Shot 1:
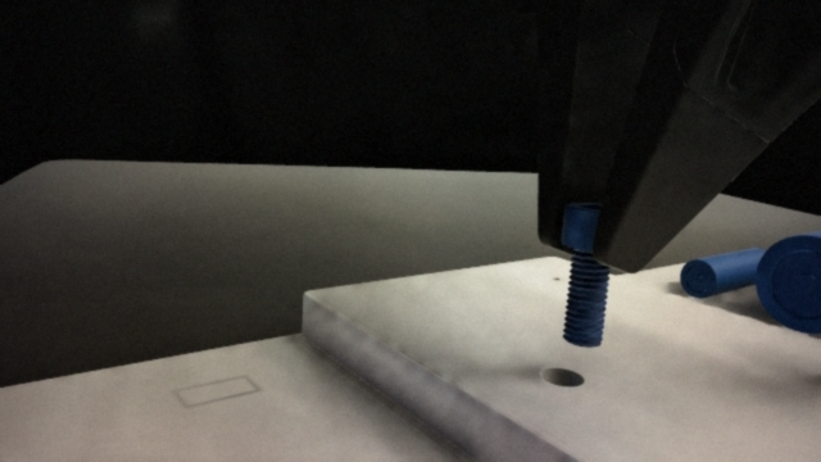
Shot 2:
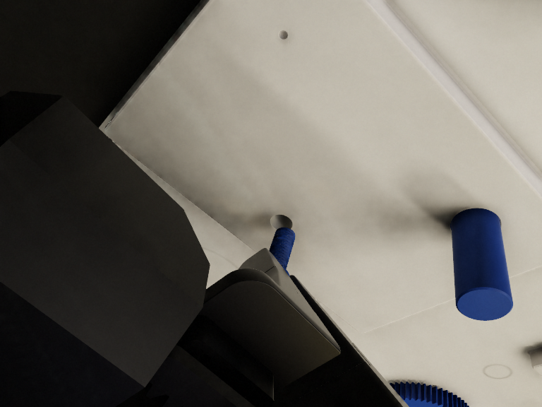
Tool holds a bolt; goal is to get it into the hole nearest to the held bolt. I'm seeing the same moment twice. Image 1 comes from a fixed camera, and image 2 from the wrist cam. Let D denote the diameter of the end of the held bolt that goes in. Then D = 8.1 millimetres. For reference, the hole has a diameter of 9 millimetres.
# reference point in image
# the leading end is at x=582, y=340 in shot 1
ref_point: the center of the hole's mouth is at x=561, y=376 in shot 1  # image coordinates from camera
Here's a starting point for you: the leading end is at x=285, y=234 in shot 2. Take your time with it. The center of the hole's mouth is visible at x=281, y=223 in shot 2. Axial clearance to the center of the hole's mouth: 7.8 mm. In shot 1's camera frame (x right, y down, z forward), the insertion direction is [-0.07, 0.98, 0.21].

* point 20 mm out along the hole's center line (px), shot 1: x=573, y=286
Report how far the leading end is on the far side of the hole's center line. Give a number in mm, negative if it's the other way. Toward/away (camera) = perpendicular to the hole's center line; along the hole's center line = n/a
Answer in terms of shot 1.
+2
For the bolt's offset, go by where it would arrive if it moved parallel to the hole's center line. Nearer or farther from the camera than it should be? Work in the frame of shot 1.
farther
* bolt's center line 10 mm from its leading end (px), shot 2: x=279, y=253
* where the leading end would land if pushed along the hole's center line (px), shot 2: x=289, y=221
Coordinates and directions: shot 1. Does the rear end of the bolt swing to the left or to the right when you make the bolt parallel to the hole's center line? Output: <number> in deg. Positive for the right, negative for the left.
+1.0
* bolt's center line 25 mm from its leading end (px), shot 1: x=595, y=224
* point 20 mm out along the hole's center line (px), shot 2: x=270, y=259
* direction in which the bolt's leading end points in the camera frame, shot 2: [0.24, -0.64, 0.73]
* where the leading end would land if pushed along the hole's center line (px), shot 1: x=577, y=375
